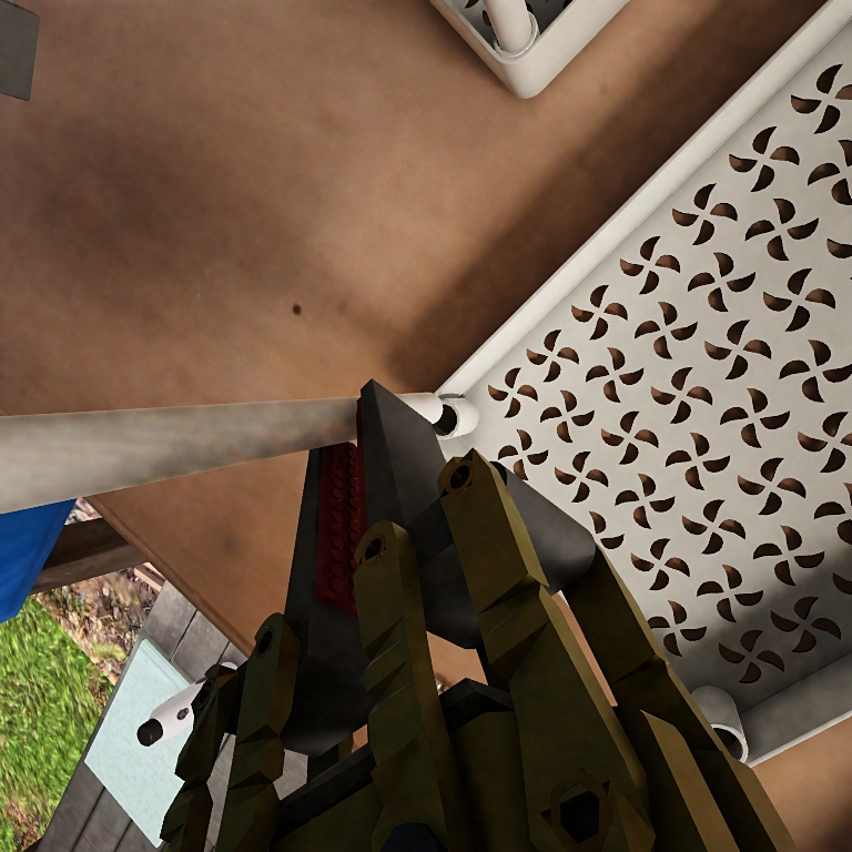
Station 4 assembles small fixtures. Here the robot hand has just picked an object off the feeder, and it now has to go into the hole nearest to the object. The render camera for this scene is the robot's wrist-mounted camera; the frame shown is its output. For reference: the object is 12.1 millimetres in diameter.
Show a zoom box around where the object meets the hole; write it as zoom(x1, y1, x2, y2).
zoom(370, 360, 490, 480)
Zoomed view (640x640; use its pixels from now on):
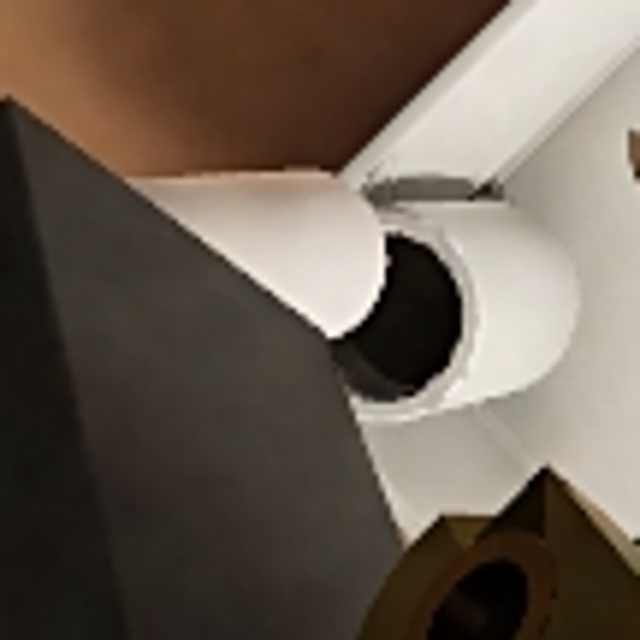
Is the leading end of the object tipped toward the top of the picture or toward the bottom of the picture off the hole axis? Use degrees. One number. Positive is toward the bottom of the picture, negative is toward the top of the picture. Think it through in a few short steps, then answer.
Leading end at [307, 255]
10 mm back along its center line: [252, 263]
If it were straight, that would be at [251, 261]
The difference has a component of 1.7 px toward the bottom of the picture
At about 14.8 px/mm, that's 1.7 / 14.8 = 0.1 mm
Its rear end leans asin(0.1 / 10) = 1° that way, so its leading end points toward the top of the picture
Answer: -1
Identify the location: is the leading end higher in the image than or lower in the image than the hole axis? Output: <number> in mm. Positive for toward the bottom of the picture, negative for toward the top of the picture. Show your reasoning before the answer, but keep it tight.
Leading end at [307, 255], hole at [379, 314]
Gap along the axis ≈ 10.1 mm
Pushed straight in, it lands at [358, 250]
Its miss has a component of 66.0 px toward the top of the picture
Scale that way ≈ 13.5 px/mm
Offset = 66.0 / 13.5 = 4.9 mm
Answer: -4.9
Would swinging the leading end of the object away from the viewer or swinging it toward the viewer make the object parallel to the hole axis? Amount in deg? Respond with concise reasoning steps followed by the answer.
If it were straight, the object would be seen about 22° from end-on
It's seen about 22° from end-on
Its rear end leans 22 - 22 = 0°
Answer: 0°
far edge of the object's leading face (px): [228, 266]
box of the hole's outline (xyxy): [302, 231, 459, 397]
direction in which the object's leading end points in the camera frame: [0.37, -0.08, 0.92]
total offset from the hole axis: 5.0 mm
